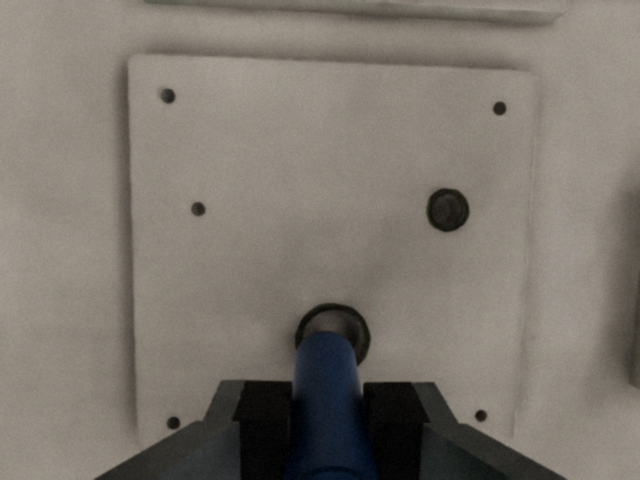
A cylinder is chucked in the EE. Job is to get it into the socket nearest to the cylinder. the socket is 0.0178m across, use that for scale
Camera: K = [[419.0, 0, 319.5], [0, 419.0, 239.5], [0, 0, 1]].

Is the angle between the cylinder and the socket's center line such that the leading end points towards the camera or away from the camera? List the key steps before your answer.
If it were straight, the cylinder would be seen about 22° from end-on
It's seen about 28° from end-on
Its rear end leans 28 - 22 = 6° away from the camera, so its leading end points towards the camera
=> Towards
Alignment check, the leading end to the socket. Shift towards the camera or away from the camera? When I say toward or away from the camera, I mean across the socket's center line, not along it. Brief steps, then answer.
Leading end at (325, 357), socket at (333, 340)
Gap along the axis ≈ 6.9 mm
Pushed straight in, it lands at (322, 348)
Its miss has a component of 4.2 px away from the camera
Scale that way ≈ 3.38 px/mm
Offset = 4.2 / 3.38 = 1.2 mm
=> Towards
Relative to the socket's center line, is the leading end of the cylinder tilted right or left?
Right
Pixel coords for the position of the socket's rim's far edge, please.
(341, 369)
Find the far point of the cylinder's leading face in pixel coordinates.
(332, 383)
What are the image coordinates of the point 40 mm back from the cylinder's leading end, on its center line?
(330, 469)
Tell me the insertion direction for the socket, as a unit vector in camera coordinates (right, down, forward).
[-0.08, -0.10, 0.99]
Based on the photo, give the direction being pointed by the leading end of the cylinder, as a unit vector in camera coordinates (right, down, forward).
[-0.01, -0.22, 0.98]
